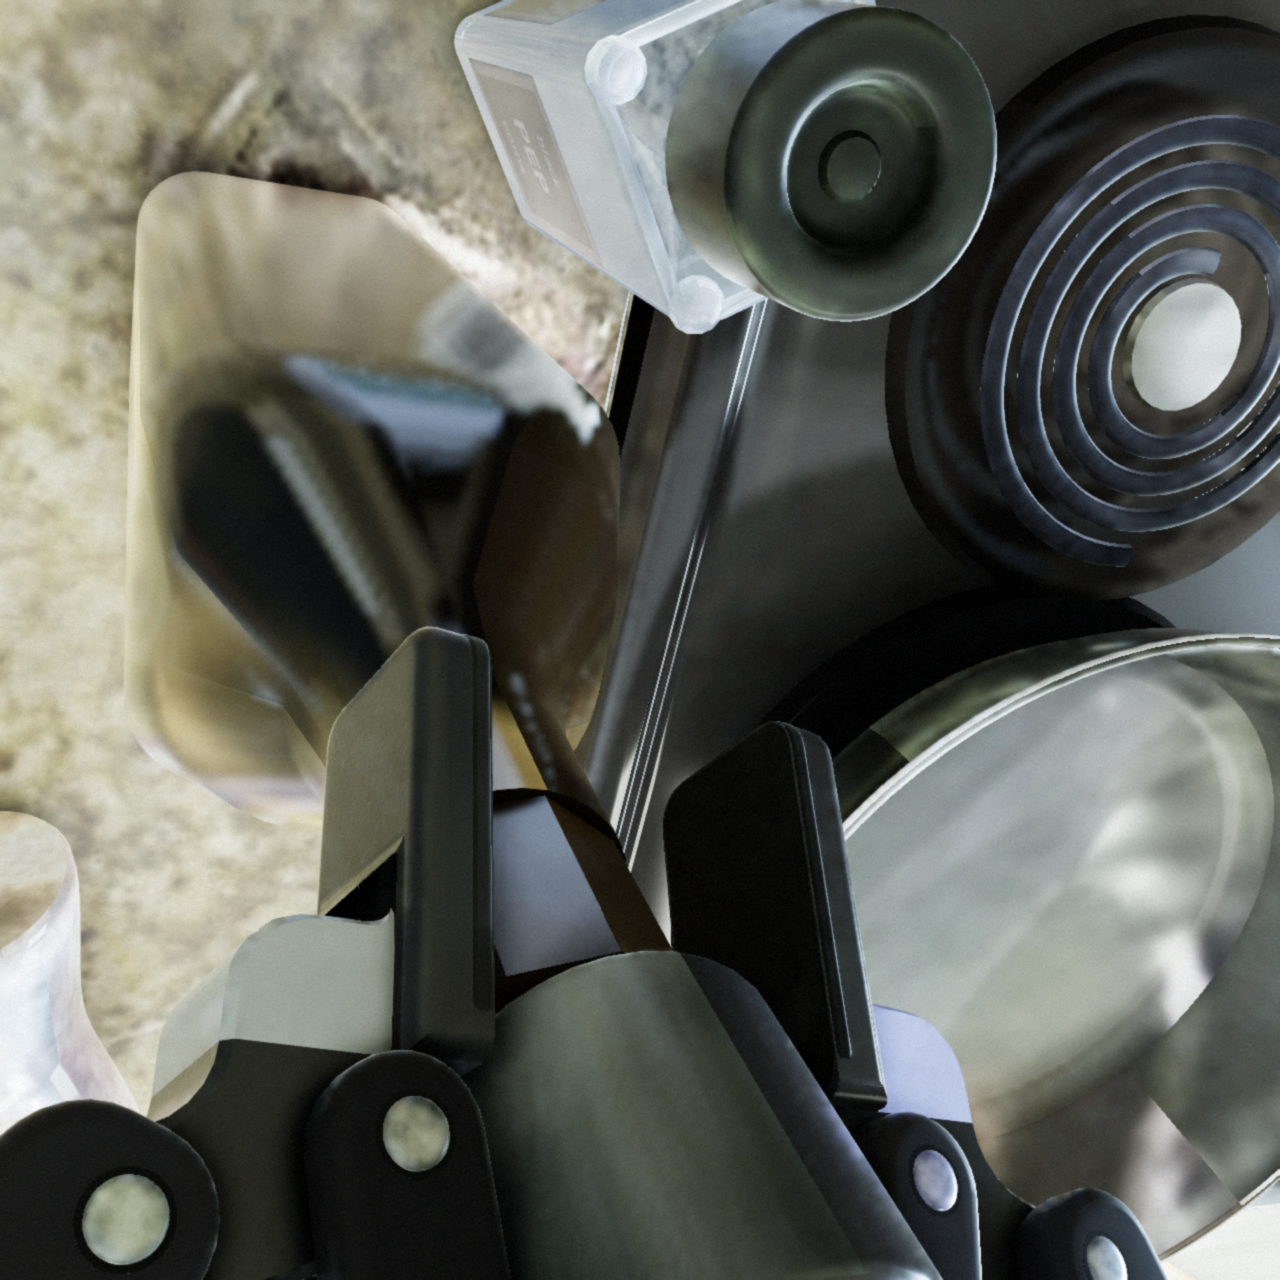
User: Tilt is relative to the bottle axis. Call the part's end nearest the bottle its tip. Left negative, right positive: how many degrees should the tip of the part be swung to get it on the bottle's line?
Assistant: 1.5°
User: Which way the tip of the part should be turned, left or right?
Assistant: It should be turned to the right.
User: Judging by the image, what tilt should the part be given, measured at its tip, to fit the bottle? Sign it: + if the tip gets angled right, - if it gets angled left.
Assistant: 1.5°
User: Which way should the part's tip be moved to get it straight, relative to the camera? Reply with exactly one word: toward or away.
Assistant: away
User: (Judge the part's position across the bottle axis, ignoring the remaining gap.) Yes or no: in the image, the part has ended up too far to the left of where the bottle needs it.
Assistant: No
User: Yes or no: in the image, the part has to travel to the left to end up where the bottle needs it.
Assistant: Yes
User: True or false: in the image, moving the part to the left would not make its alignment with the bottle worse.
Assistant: True
